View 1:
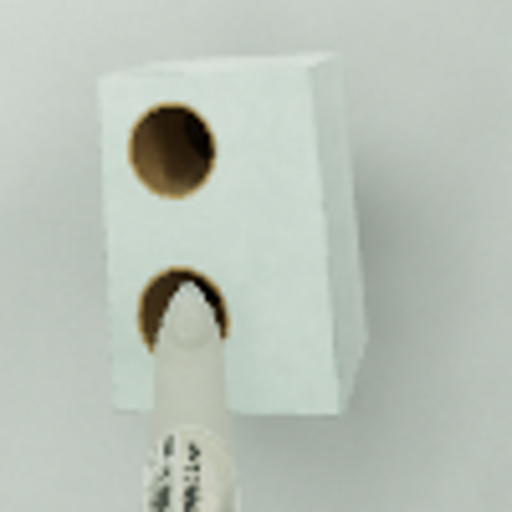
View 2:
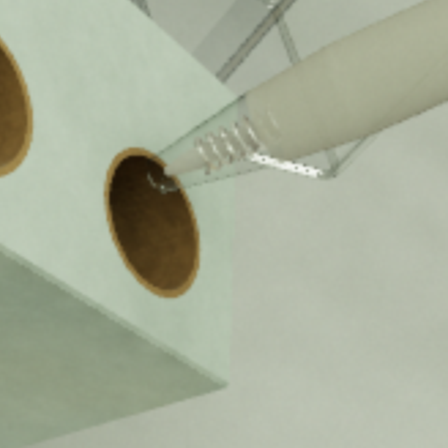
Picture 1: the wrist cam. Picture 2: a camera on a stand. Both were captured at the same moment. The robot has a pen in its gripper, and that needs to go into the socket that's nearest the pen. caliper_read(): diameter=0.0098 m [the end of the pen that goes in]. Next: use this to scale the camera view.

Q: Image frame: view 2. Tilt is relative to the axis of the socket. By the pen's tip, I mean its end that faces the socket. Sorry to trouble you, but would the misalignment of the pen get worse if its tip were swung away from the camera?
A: No

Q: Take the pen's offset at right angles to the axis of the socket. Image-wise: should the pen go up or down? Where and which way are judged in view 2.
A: Down

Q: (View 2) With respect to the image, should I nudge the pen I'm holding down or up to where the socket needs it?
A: down

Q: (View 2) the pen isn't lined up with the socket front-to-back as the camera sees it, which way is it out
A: forward, toward the camera

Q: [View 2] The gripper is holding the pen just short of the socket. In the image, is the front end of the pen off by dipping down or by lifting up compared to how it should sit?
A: down
